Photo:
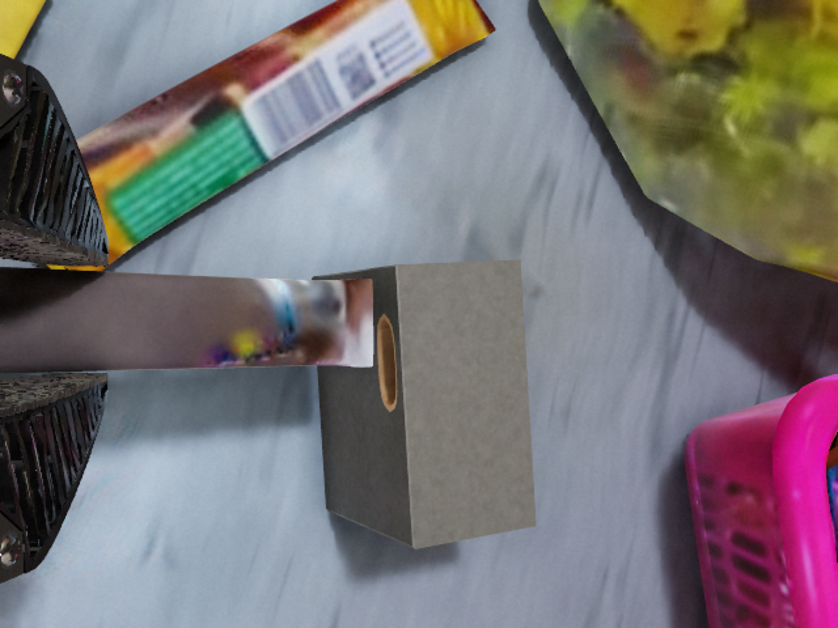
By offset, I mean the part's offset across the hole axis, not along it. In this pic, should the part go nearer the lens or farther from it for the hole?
Farther

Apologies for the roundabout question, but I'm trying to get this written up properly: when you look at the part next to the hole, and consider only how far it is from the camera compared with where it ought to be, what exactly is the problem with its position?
It's too close to the camera

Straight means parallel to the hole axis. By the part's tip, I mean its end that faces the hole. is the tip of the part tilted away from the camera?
yes

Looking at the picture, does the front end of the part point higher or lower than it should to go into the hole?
lower

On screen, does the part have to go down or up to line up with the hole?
Down
